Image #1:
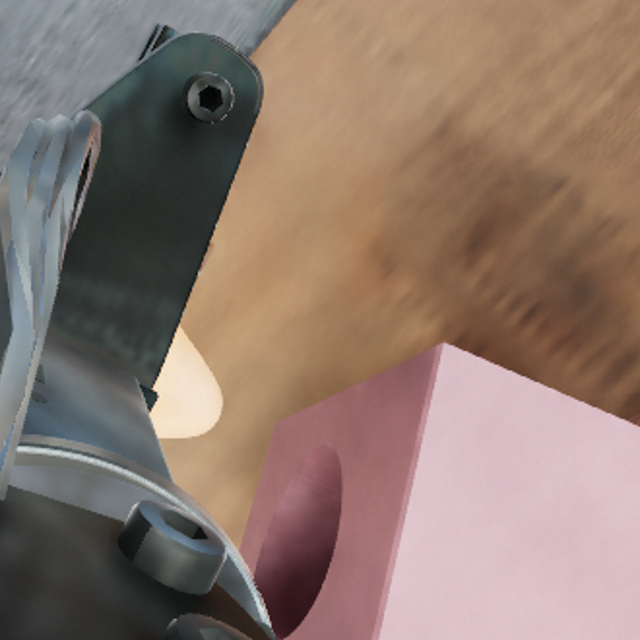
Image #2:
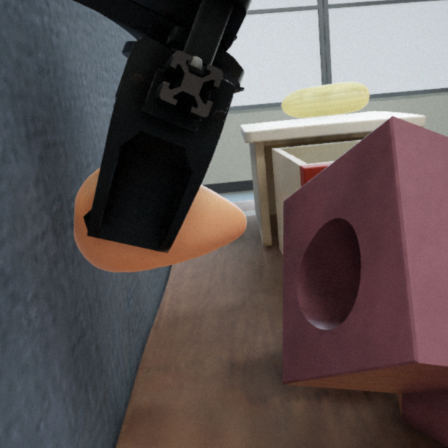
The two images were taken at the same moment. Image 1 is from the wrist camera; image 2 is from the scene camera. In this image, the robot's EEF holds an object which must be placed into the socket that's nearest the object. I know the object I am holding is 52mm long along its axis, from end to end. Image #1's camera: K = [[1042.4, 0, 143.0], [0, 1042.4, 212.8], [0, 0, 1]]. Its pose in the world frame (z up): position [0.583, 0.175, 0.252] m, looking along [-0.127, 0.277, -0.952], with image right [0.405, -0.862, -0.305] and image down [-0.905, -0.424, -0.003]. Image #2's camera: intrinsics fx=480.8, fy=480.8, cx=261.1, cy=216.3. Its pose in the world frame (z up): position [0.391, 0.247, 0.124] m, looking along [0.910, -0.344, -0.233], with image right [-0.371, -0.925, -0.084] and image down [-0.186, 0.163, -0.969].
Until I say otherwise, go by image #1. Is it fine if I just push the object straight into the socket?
Not yet. Tilt the object's rear end 6 deg down in the image and 9 deg closer to the camera, pivoting on its leading end. Move the object 14.2 mm down in the image and 13.2 mm farther from the camera. Then push it straight in.
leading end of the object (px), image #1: (218, 418)
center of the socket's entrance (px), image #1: (296, 543)
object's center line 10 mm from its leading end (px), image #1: (164, 389)
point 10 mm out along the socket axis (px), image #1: (244, 522)
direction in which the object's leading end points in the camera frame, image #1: [0.88, 0.46, -0.08]
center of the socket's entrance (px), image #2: (326, 273)
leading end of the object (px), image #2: (246, 223)
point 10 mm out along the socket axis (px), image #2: (299, 268)
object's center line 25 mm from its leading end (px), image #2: (169, 220)
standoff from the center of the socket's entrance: 24.0 mm
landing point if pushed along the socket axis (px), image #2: (308, 237)
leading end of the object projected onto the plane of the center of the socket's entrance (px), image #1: (350, 473)
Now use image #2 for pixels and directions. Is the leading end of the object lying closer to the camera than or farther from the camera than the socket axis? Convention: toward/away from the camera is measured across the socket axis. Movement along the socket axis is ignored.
farther
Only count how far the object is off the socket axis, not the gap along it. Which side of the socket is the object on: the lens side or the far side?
the far side
